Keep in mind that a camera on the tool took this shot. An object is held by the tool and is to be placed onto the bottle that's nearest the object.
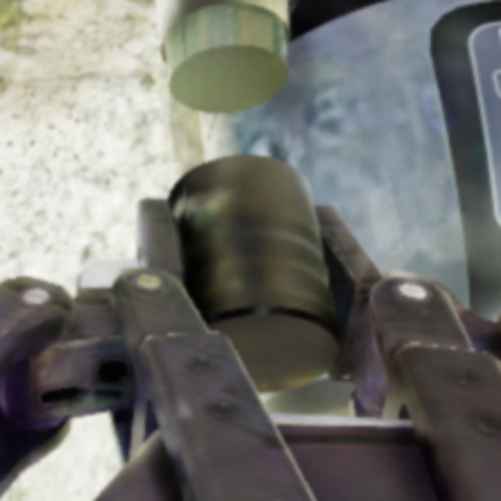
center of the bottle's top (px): [227, 81]
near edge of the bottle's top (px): [224, 45]
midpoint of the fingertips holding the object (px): [231, 240]
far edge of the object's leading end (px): [242, 248]
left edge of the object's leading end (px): [166, 212]
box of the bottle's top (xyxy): [168, 44, 288, 113]
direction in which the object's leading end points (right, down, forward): [0.05, -0.75, 0.66]
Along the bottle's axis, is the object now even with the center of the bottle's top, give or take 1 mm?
no
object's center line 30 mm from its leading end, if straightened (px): [249, 340]
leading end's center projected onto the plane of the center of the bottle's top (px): [226, 83]
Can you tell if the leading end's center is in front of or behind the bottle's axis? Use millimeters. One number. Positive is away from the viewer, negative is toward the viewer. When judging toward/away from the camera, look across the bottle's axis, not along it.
+1
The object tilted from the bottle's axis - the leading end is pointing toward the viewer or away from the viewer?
away
